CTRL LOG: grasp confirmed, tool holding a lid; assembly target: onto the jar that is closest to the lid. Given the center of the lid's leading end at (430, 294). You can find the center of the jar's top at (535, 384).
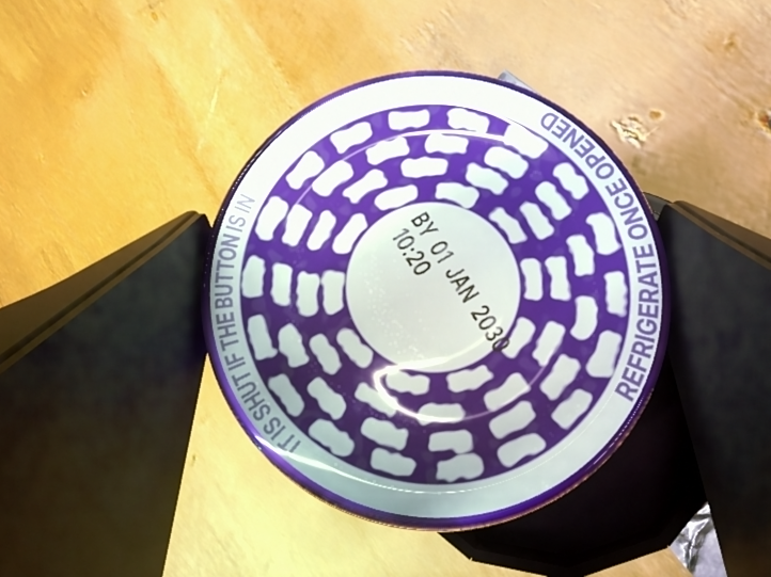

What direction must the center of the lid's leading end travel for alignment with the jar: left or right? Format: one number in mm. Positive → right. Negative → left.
13.4
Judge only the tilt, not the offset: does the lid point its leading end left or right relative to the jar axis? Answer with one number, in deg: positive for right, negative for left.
-16.4
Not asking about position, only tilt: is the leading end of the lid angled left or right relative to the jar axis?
Left
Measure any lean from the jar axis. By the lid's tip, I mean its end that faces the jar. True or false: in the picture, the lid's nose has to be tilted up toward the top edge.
True
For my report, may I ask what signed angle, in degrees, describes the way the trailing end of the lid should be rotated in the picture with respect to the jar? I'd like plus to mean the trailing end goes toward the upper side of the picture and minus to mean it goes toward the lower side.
-8.8°
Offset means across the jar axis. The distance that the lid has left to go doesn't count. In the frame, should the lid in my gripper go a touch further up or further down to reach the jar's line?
down
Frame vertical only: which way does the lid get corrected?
Toward the bottom
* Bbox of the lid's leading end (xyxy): [207, 85, 660, 531]
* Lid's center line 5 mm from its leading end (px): (431, 288)
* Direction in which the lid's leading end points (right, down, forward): [0.05, 0.22, 0.98]
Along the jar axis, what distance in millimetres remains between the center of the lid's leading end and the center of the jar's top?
Hard to tell when looking along the axis: about 2 to 16 mm. A side view would help.
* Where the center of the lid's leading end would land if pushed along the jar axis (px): (451, 297)
